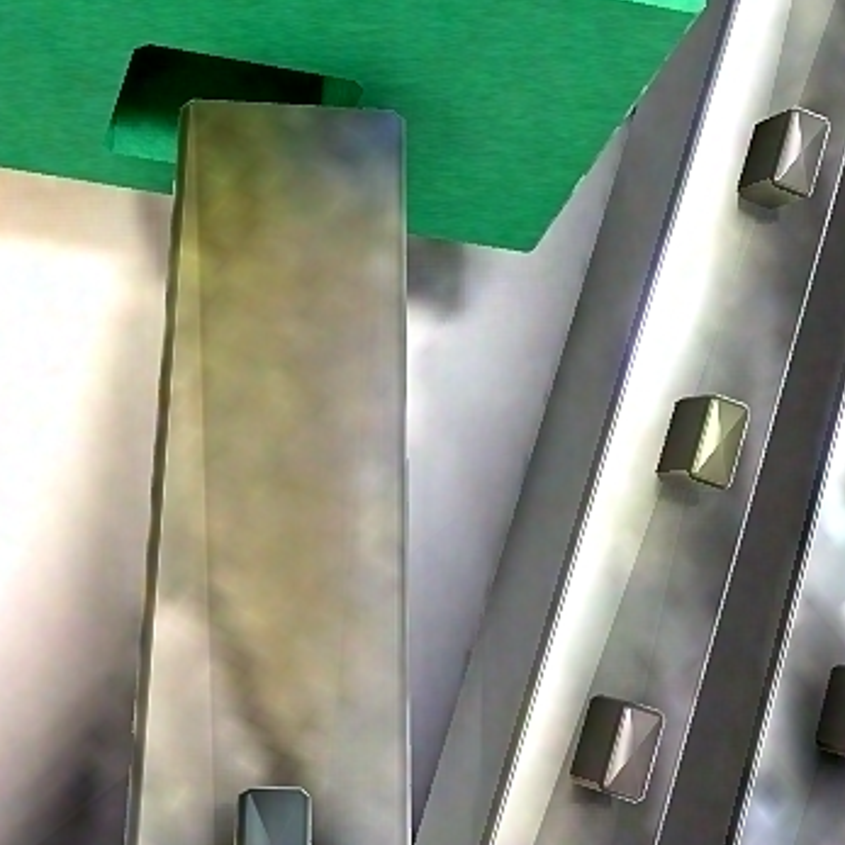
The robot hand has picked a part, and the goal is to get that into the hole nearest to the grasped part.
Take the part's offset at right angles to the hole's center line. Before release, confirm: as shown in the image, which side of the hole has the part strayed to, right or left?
Right
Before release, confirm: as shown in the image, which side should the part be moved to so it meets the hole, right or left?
Left
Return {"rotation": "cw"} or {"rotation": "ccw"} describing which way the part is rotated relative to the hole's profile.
{"rotation": "ccw"}
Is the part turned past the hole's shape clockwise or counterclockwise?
counterclockwise
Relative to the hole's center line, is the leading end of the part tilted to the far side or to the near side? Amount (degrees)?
6° to the far side
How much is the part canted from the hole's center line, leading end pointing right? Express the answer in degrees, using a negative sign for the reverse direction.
-1
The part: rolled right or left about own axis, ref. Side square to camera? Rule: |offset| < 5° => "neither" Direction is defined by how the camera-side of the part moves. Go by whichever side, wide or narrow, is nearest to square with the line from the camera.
neither
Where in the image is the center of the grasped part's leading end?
(288, 157)
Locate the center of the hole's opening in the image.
(230, 117)
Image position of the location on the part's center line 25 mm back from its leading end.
(279, 418)
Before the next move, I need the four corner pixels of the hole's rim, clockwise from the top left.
(136, 41), (367, 83), (315, 186), (100, 150)
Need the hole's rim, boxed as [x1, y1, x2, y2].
[100, 41, 367, 186]
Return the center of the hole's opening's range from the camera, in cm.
18.0 cm
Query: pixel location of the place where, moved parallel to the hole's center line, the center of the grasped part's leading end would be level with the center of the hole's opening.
(290, 119)
